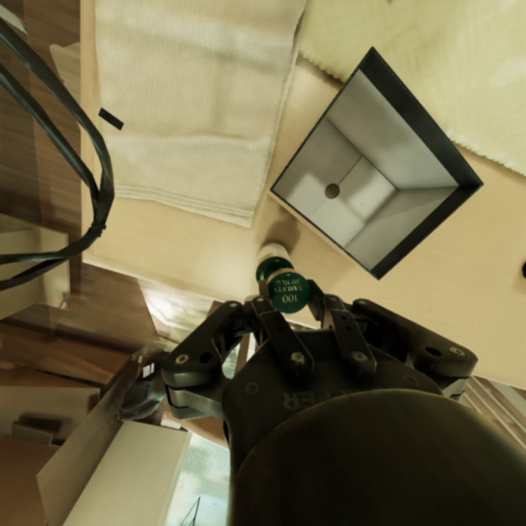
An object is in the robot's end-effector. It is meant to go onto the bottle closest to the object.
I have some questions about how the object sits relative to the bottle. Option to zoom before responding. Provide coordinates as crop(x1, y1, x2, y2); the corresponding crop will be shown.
crop(220, 230, 320, 330)
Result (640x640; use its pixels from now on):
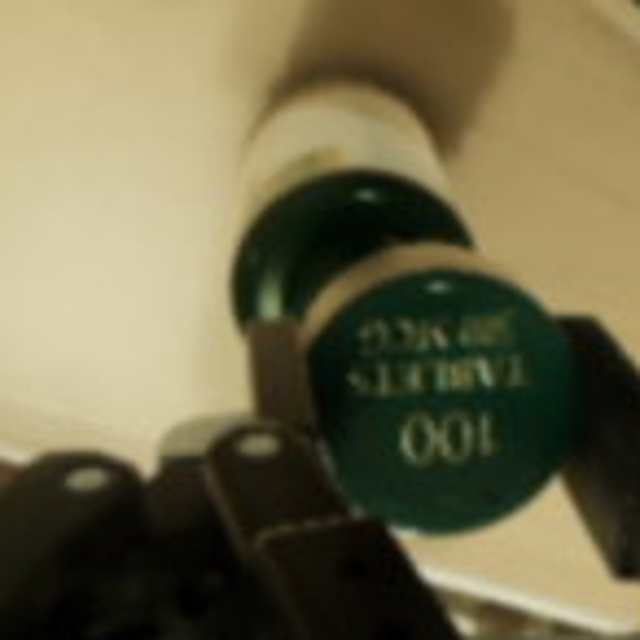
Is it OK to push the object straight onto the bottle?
Not yet. Tilt the object's rear end 2 degrees to the left and 6 degrees further from the camera, pivoting on its leading end. Shift the object 9 mm to the left and 11 mm further from the camera. Then push it straight on.
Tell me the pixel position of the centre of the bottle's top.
(365, 347)
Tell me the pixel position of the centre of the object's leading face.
(423, 369)
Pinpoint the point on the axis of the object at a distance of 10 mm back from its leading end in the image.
(433, 396)
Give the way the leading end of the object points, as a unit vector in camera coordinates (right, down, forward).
[-0.02, -0.25, 0.97]
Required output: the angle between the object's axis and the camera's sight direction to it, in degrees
24
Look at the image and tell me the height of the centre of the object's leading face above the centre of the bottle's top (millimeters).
32
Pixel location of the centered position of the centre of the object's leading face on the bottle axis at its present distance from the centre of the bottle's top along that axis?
(380, 444)
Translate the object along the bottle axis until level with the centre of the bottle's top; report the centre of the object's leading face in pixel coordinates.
(400, 281)
